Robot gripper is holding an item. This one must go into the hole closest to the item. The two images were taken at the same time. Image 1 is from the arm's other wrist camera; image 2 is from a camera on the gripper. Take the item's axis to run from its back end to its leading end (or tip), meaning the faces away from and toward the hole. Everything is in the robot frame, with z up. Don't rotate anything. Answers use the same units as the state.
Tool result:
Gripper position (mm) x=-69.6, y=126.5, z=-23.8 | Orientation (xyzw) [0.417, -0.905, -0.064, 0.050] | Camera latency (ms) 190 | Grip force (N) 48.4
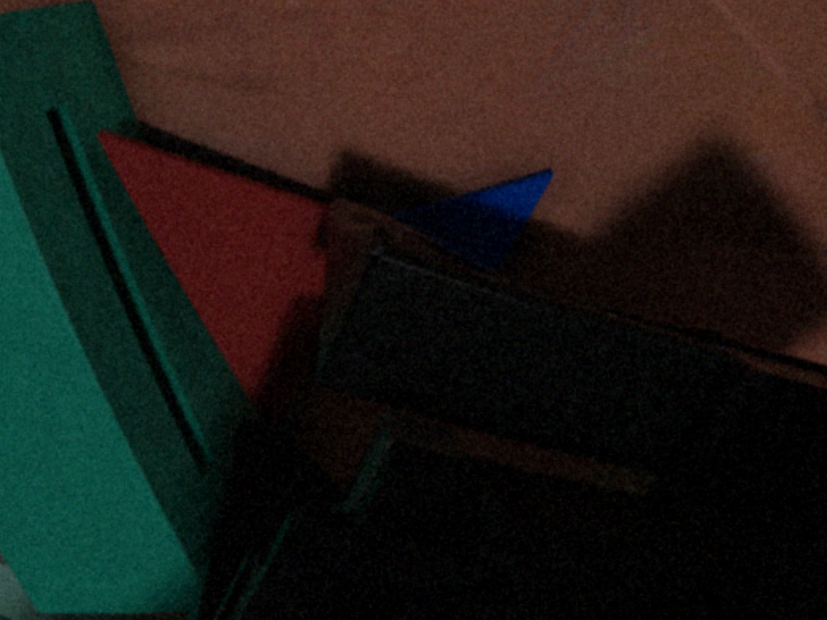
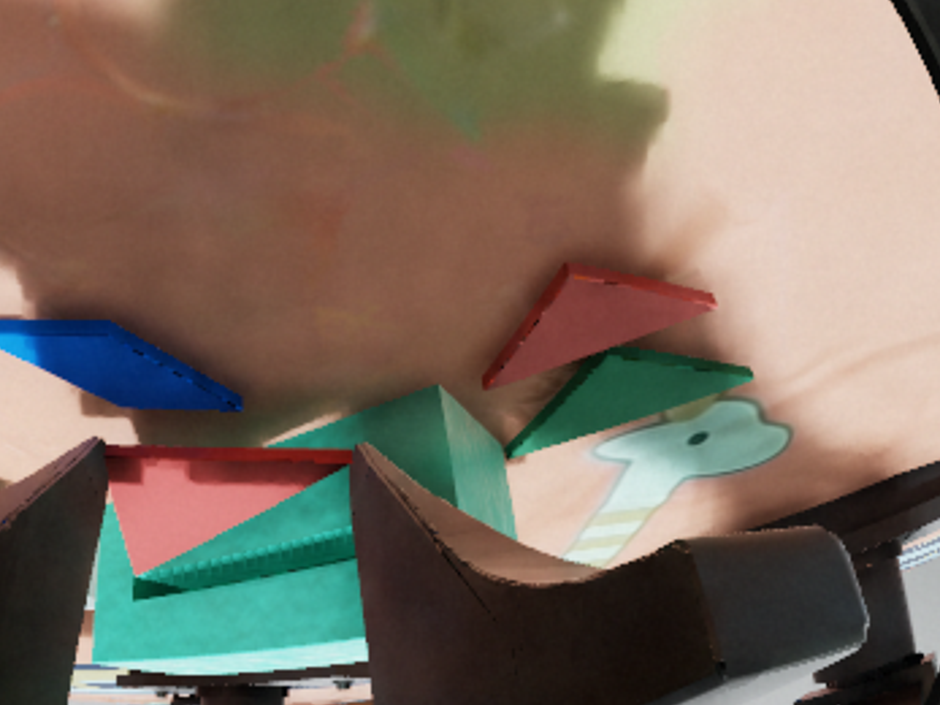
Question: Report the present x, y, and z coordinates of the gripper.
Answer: x=-69.6, y=126.5, z=-23.8
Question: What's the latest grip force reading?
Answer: 48.4 N
